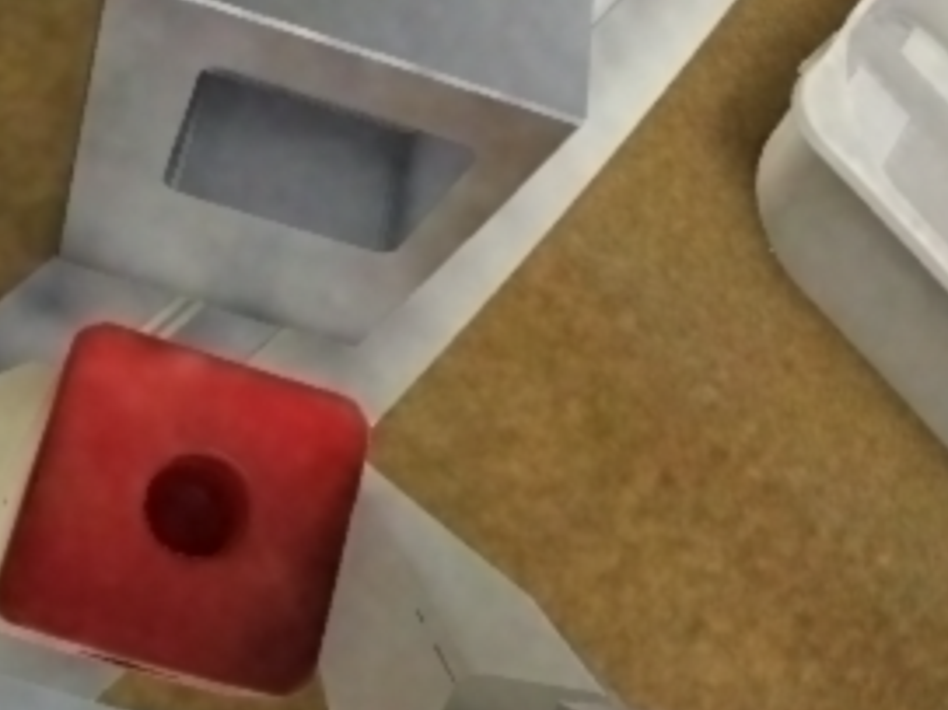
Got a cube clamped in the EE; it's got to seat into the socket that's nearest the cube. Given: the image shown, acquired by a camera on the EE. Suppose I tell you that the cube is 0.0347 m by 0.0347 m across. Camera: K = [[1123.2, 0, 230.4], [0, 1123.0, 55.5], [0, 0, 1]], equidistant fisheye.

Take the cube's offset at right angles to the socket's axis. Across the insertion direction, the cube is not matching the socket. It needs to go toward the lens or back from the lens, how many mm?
Toward the lens, 4 mm.
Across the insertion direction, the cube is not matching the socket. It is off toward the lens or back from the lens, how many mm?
Back from the lens, 4 mm.
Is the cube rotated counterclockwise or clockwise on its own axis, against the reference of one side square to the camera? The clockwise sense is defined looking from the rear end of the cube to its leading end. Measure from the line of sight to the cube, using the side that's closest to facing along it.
Clockwise
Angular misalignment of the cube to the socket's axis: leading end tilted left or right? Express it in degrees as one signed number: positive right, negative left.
0
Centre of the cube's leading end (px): (203, 392)
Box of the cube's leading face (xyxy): [57, 306, 380, 456]
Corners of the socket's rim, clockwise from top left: (203, 61), (484, 150), (390, 256), (159, 186)
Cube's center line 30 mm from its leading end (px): (138, 626)
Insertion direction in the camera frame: [0.23, -0.80, 0.55]
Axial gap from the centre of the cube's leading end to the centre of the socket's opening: 32 mm
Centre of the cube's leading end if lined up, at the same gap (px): (254, 396)
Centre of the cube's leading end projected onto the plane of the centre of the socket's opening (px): (260, 172)
